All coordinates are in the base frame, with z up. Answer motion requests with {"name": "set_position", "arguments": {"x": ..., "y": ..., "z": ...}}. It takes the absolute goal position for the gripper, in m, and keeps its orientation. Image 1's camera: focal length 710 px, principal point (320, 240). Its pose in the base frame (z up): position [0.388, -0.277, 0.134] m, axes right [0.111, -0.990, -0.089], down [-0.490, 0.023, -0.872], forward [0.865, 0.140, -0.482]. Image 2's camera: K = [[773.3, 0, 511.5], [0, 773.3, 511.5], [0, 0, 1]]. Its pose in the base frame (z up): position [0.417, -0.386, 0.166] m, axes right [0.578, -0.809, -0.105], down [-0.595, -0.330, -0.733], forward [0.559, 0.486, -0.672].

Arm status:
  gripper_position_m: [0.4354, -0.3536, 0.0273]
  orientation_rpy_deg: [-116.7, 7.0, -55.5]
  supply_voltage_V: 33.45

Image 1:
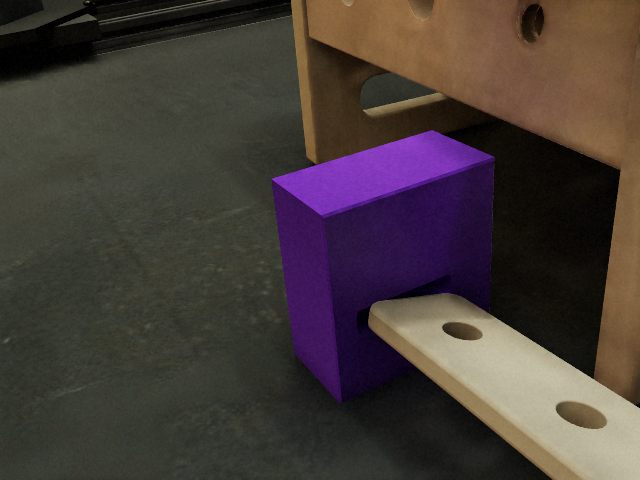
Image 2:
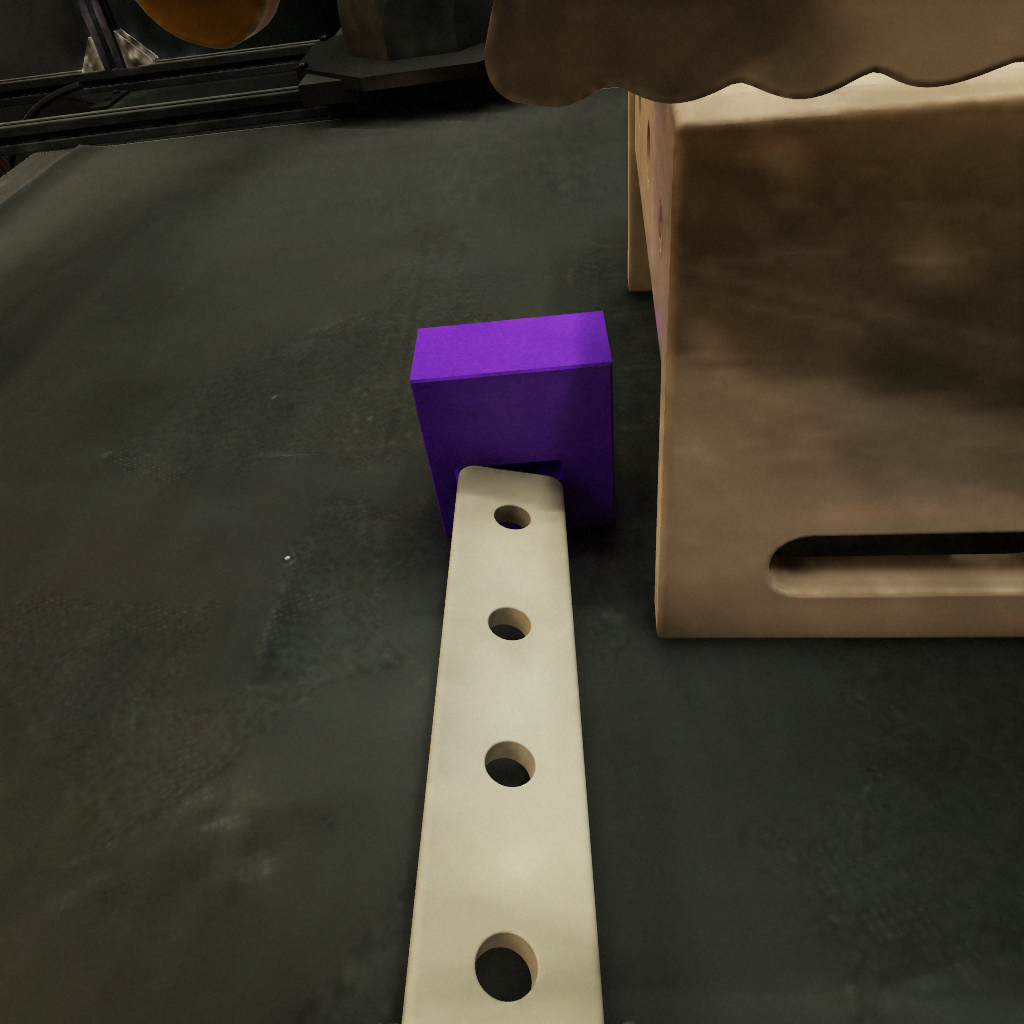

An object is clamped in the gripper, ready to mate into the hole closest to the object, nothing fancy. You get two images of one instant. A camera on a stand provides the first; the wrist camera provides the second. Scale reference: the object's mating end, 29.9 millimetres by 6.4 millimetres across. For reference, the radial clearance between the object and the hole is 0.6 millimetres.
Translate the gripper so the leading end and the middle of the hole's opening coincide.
{"name": "set_position", "arguments": {"x": 0.4362, "y": -0.3531, "z": 0.0276}}
